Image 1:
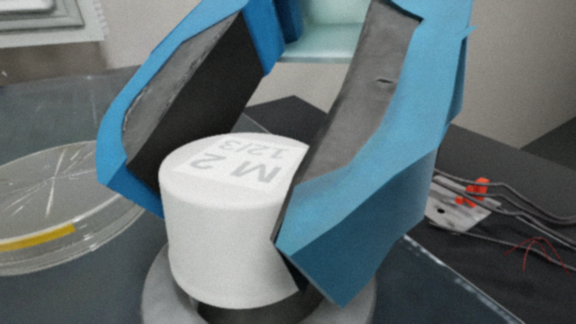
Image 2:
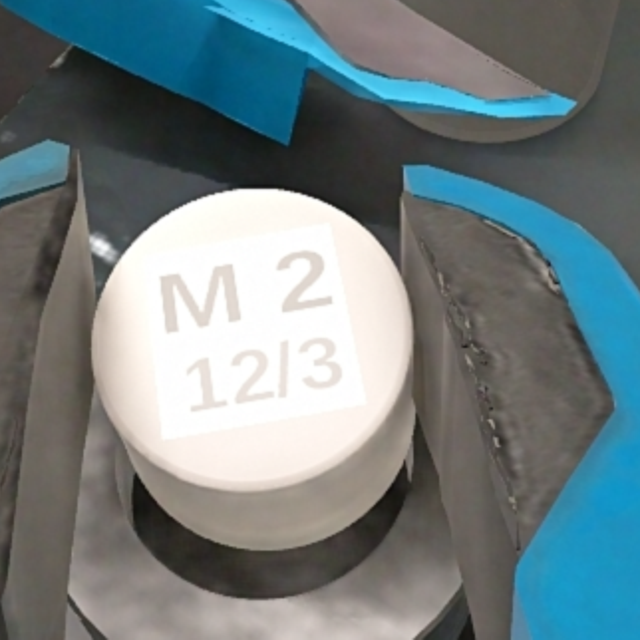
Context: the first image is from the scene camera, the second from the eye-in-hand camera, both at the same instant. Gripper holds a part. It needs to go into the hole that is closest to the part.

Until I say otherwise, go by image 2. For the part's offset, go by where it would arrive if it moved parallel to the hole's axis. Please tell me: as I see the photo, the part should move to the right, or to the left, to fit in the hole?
To the left
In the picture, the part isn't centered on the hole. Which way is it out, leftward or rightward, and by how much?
Rightward, 1.8 mm
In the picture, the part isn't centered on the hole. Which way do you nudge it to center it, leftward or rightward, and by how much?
Leftward, 1.8 mm
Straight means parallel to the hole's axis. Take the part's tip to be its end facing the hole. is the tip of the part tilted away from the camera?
yes
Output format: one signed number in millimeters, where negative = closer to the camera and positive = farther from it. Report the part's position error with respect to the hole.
2.6
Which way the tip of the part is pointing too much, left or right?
It points too much to the right.
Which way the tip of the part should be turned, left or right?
It should be turned to the left.
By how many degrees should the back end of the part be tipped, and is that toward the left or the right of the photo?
2°, toward the right.
